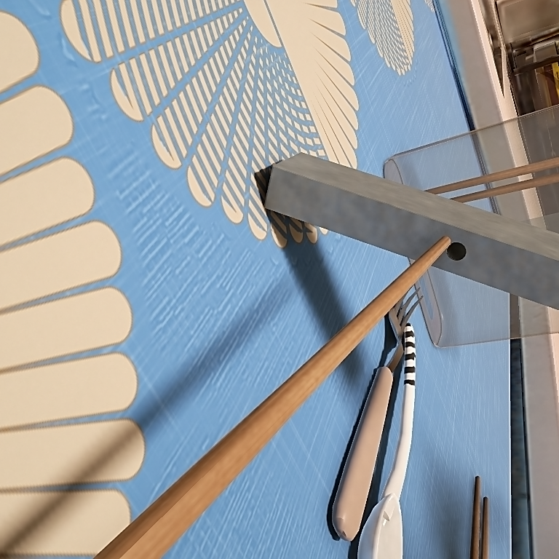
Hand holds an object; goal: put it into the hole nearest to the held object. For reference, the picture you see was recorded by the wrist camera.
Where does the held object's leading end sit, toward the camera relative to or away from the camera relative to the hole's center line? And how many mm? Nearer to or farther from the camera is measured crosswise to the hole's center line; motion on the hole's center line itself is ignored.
4.0 mm toward
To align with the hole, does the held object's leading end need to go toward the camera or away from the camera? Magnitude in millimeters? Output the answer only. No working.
4.0 mm away
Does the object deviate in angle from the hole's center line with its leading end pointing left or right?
Right
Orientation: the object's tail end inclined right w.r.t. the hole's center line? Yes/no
No
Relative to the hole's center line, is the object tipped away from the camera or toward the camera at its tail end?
Away
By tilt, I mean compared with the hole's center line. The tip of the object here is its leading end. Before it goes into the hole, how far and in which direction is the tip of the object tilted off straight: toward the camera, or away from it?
6.6° toward the camera
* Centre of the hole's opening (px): (456, 251)
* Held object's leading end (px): (446, 240)
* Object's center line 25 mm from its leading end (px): (420, 266)
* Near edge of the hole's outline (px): (459, 242)
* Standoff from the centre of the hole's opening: 4.2 mm
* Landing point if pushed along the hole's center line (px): (448, 236)
